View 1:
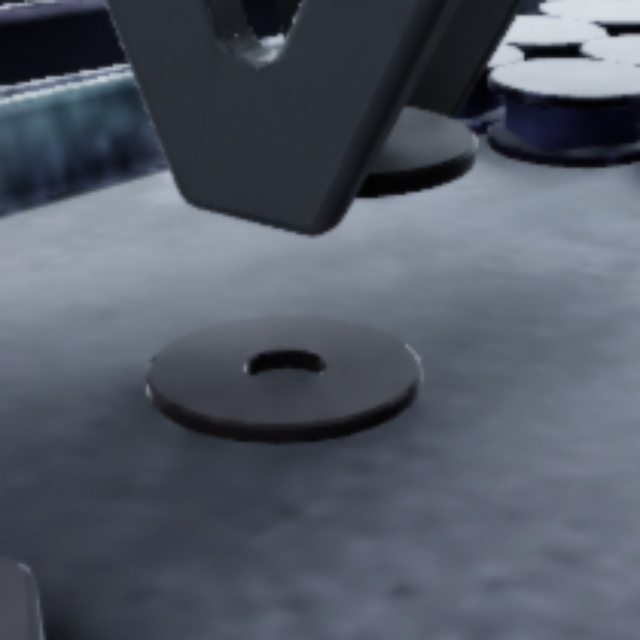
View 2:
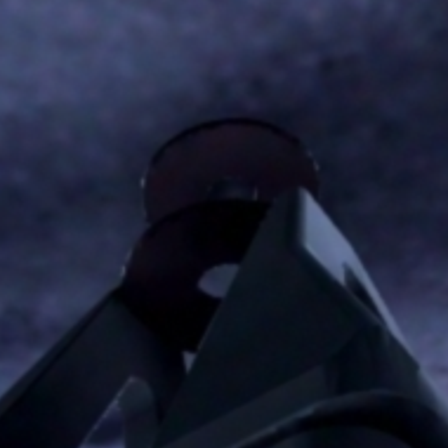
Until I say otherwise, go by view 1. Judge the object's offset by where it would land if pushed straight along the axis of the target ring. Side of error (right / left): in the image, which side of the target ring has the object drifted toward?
Right

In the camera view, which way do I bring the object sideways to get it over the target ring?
To the left

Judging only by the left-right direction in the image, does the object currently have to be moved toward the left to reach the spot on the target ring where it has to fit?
Yes

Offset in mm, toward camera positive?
2.7 mm

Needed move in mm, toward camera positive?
-2.7 mm

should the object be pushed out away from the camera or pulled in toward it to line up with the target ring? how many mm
pushed out away from the camera, 2.7 mm
